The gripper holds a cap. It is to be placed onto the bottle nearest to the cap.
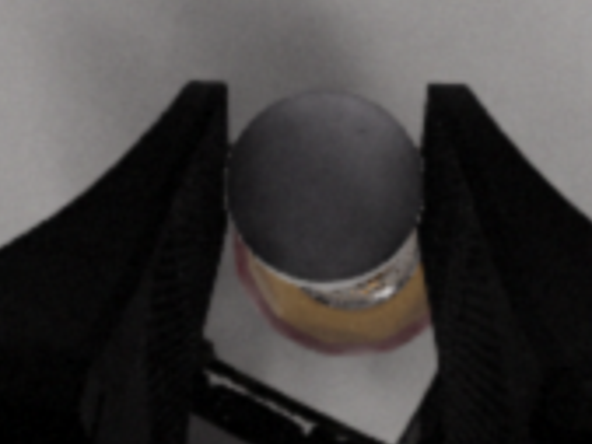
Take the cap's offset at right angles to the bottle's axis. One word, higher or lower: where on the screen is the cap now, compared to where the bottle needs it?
higher
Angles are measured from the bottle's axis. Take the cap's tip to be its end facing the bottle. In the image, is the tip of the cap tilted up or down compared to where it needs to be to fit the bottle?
down
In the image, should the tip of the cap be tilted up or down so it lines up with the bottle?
up
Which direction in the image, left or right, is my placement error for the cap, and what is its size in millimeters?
Left, 4.4 mm
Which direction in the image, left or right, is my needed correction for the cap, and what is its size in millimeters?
Right, 4.4 mm
